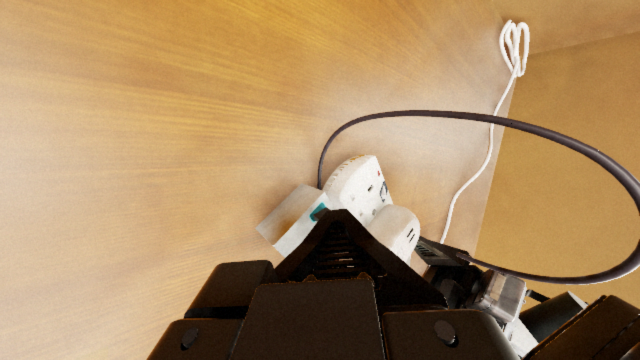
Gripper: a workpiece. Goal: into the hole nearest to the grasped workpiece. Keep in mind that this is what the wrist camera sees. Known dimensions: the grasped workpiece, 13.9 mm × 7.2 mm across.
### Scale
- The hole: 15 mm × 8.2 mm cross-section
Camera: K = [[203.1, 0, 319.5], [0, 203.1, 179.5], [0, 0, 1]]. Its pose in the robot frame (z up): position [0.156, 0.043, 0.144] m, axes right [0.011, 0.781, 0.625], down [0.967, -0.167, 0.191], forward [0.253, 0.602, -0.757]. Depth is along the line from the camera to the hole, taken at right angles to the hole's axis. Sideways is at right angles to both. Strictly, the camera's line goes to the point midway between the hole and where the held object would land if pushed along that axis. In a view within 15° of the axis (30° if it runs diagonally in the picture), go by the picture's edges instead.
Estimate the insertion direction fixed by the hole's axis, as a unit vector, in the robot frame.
[0.00, 0.00, -1.00]

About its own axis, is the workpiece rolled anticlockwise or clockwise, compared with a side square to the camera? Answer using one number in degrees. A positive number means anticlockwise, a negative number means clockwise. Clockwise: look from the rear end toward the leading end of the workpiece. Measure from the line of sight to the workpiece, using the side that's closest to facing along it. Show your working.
Across its leading end, its midline runs from [313, 217] to [326, 209]
Square to the camera, that would run from [315, 220] to [324, 206]
So it's rolled about 32° clockwise
Final answer: -32

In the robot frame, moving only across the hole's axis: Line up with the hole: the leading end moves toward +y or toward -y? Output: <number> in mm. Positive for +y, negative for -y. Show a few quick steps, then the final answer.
Move toward the bottom of the picture ≈ -0.1 mm, along [0.81, -0.58, 0.00]
Move further from the camera ≈ 2.2 mm, along [0.58, 0.81, 0.00]
y: -0.1 × -0.58 + 2.2 × 0.81 = 1.8 mm
Final answer: +1.8

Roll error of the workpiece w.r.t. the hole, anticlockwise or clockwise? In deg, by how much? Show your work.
Across its leading end, its midline runs from [313, 217] to [326, 209]
Matched to the hole, that would run from [314, 219] to [326, 207]
So it's rolled about 16° clockwise
Final answer: Clockwise, 16°

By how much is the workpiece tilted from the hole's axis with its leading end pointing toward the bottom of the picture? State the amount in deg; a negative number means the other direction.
-6

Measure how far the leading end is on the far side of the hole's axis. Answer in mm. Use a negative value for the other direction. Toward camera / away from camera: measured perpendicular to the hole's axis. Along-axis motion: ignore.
-2.2
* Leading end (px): [320, 213]
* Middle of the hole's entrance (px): [318, 212]
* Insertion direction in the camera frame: [-0.62, -0.19, 0.76]
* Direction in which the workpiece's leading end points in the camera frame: [-0.58, -0.27, 0.77]
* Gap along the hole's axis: 4.9 mm
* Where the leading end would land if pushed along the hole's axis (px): [316, 211]
